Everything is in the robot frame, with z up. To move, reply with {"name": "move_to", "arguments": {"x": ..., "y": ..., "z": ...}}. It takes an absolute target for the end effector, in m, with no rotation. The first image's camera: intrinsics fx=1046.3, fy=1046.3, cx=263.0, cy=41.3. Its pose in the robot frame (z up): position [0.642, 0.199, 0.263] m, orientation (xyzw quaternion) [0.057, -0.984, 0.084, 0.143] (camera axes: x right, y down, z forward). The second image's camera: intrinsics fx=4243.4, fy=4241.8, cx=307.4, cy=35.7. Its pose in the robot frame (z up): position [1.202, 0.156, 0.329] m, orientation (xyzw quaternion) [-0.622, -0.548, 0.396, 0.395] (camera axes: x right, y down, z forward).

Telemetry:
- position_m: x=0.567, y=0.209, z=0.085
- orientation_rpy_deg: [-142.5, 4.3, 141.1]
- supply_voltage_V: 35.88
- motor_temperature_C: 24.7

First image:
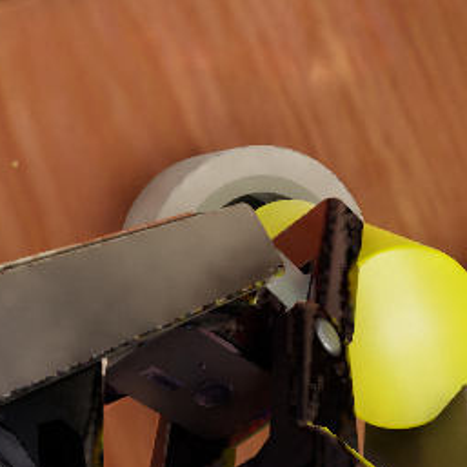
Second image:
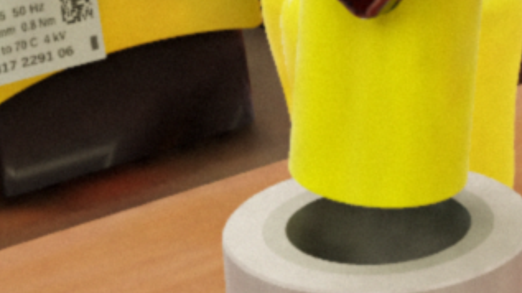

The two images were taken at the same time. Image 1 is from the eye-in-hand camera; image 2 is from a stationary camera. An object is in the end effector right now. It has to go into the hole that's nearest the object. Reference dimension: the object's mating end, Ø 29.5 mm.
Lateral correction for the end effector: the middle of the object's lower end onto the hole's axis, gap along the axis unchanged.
{"name": "move_to", "arguments": {"x": 0.570, "y": 0.208, "z": 0.085}}
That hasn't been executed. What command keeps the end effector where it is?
{"name": "move_to", "arguments": {"x": 0.567, "y": 0.209, "z": 0.085}}
